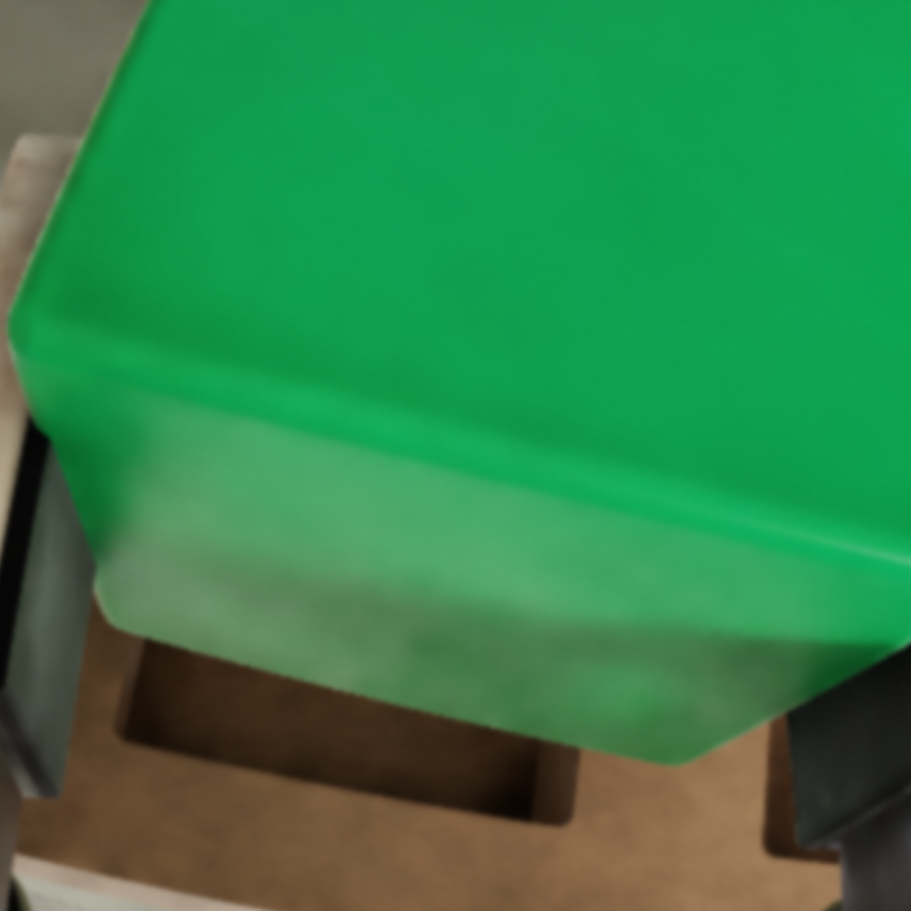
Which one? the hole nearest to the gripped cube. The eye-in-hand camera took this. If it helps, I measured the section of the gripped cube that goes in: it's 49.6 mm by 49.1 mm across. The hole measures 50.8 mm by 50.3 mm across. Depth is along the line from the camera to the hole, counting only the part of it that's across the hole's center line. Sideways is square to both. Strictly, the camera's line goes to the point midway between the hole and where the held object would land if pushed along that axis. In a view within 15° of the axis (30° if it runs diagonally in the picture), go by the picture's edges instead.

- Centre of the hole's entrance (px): (382, 568)
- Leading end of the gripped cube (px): (457, 433)
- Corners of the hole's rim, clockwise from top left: (212, 326), (614, 418), (571, 829), (108, 738)
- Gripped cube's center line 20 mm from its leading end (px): (499, 321)
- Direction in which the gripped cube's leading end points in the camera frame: [-0.12, 0.44, 0.89]
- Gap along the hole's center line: 36 mm
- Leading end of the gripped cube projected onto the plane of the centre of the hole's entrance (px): (386, 570)
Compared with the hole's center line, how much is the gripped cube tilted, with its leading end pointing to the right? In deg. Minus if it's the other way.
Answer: 3
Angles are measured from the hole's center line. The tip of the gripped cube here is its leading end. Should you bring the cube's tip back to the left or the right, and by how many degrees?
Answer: The left, 3°
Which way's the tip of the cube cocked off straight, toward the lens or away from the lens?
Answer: Away
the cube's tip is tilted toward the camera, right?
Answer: no
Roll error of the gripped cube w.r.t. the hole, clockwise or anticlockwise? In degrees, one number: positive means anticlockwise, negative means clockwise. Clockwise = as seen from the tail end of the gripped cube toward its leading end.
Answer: -3
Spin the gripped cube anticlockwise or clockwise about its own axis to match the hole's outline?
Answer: Anticlockwise
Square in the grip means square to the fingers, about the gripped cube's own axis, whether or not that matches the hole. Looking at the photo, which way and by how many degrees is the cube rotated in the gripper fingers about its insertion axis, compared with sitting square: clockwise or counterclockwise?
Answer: clockwise, 10°
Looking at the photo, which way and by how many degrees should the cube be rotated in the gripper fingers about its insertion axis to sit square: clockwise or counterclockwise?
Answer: counterclockwise, 10°
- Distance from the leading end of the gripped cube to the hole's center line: 1 mm
